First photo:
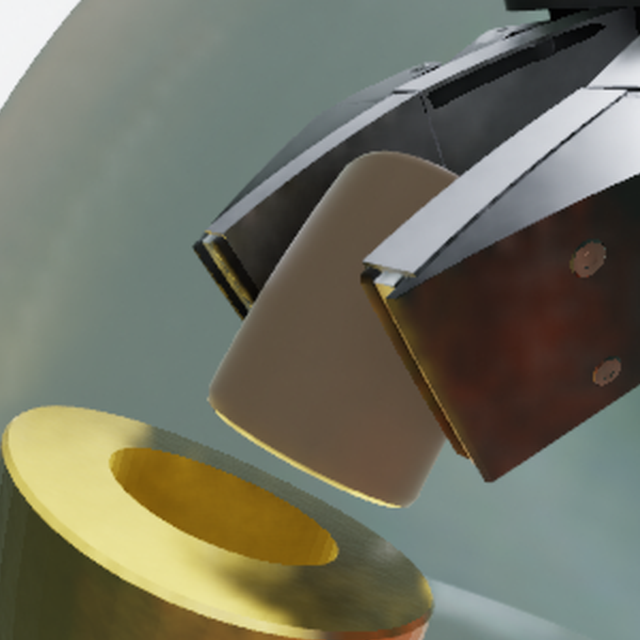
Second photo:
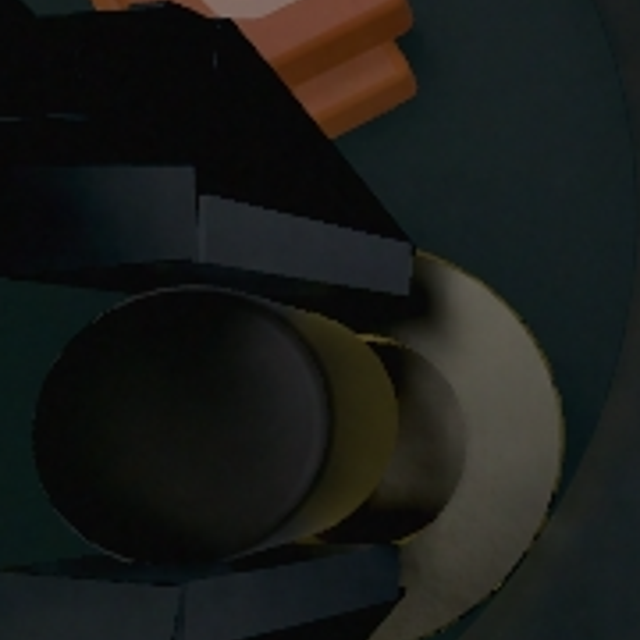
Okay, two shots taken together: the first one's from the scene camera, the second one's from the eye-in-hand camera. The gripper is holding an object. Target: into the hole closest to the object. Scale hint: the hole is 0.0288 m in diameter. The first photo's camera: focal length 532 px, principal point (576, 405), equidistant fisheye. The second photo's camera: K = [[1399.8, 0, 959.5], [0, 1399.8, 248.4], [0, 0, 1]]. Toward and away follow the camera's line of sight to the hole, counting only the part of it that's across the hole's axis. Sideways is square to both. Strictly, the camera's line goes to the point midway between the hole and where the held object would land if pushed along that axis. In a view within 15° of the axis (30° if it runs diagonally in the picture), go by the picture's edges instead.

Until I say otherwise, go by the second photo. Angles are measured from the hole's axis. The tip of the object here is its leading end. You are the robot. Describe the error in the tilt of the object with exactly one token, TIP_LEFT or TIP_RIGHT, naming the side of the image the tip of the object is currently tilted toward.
TIP_RIGHT
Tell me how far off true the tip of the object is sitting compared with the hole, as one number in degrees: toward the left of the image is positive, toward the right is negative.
-5°
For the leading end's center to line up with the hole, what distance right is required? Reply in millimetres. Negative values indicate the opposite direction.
6.9
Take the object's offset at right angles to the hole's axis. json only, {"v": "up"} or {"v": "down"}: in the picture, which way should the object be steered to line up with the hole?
{"v": "down"}
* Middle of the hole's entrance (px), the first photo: (224, 502)
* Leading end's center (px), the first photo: (305, 458)
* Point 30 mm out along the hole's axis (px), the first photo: (330, 259)
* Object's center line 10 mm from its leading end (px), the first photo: (344, 382)
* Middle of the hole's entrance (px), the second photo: (348, 446)
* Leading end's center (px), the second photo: (279, 424)
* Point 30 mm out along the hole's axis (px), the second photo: (309, 452)
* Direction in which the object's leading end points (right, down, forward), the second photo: [-0.19, 0.12, 0.97]
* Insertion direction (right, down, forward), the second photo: [-0.28, 0.11, 0.95]
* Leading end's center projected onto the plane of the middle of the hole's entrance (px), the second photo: (291, 424)
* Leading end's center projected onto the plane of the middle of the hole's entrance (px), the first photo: (281, 521)
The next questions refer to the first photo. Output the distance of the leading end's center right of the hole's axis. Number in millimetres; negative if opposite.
7.2
